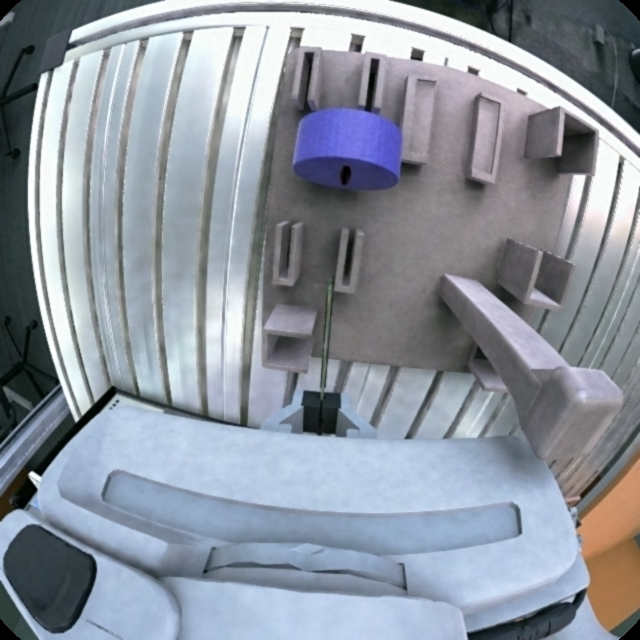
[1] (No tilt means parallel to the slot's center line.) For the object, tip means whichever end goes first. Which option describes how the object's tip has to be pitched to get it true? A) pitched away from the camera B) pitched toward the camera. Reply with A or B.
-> A
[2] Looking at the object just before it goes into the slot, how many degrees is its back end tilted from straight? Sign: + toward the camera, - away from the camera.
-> -10°
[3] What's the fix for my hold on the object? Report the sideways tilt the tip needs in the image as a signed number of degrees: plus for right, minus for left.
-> 3°
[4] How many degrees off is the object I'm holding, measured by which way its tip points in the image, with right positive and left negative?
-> -3°
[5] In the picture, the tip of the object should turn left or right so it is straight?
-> right
